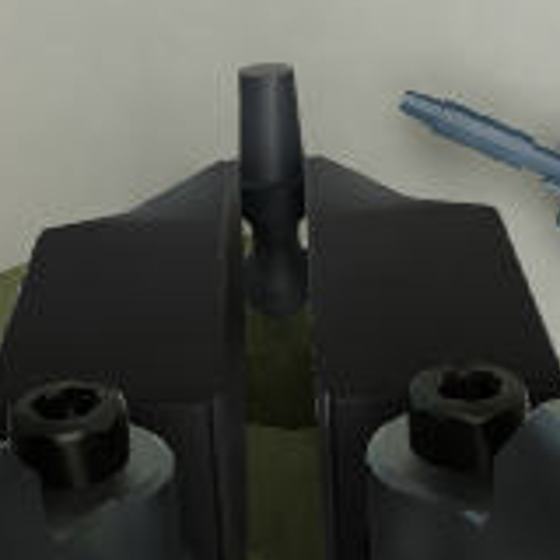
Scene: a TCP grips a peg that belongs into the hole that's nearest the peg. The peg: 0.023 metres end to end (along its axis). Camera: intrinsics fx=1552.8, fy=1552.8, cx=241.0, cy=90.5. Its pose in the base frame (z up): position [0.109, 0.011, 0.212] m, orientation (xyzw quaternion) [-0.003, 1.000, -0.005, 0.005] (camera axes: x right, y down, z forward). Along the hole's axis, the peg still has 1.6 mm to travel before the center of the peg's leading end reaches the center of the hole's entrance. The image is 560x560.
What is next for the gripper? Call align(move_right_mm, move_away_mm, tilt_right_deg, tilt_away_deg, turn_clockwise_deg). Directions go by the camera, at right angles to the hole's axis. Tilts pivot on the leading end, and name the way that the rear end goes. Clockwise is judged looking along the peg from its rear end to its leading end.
align(0.9, -9.8, 4, -4, 0)
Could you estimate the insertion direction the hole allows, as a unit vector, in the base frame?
[0.00, 0.94, -0.34]
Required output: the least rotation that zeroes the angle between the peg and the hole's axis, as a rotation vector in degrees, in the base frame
[-4, -1, -3]
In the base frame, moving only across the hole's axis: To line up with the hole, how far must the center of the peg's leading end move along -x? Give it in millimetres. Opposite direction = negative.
0.7
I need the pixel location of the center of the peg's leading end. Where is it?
[280, 315]
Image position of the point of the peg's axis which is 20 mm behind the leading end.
[268, 103]
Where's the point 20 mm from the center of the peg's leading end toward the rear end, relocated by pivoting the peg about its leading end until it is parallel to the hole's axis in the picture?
[283, 107]
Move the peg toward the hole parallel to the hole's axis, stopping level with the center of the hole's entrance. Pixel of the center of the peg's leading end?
[280, 331]
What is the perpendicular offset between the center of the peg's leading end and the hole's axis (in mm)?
9.9 mm
